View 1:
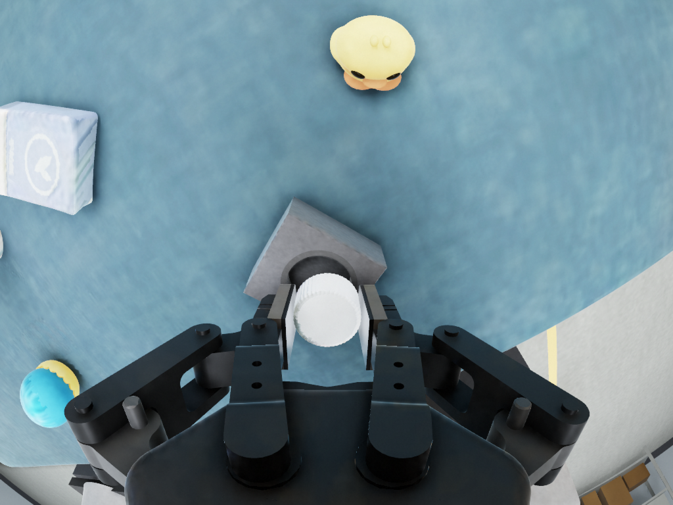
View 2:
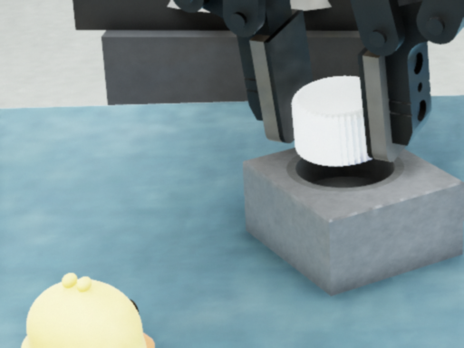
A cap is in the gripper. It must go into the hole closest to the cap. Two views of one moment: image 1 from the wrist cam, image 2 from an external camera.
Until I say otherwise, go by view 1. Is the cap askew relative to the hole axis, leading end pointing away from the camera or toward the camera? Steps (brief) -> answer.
Leading end at (327, 302)
10 mm back along its center line: (327, 312)
If it were straight, that would be at (326, 314)
The difference has a component of 2.1 px toward the camera
At about 1.82 px/mm, that's 2.1 / 1.82 = 1.2 mm
Its back end leans asin(1.2 / 10) = 7° that way, so its leading end points away from the camera
=> away
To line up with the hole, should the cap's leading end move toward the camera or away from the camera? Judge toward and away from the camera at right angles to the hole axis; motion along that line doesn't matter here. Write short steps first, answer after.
View 1: leading end at (327, 302), hole at (318, 284)
View 2: leading end at (342, 143), hole at (345, 167)
Let g be the gap along the axis, d the offset away from view 1's camera, and s the offset to the right in view 1
s ≈ 4.2 mm
In view 1 it looks 7.7 mm out along the axis: 0.52 g + 0.85 d - 0.02 s = 7.7
In view 2 it looks 7.4 mm out along the axis: 0.91 g + 0.35 d + 0.2 s = 7.4
Solving: g = 4.8 mm, d = 6.2 mm
=> toward
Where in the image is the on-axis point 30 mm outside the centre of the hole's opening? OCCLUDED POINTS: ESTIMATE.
(316, 324)
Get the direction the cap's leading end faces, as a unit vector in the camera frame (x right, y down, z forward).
[-0.02, -0.33, 0.94]
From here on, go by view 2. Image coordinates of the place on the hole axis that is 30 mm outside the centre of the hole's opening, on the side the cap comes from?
(343, 75)
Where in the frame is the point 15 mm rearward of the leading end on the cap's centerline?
(338, 100)
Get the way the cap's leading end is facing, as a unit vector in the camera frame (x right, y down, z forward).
[0.12, 0.86, 0.49]
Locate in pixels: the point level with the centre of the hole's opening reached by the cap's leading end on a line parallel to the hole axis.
(342, 157)
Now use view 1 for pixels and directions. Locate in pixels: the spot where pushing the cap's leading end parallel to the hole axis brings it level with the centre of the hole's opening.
(327, 296)
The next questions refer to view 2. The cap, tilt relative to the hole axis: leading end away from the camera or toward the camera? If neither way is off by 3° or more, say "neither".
away
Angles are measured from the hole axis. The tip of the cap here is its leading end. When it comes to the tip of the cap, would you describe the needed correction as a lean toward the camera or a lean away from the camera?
Toward
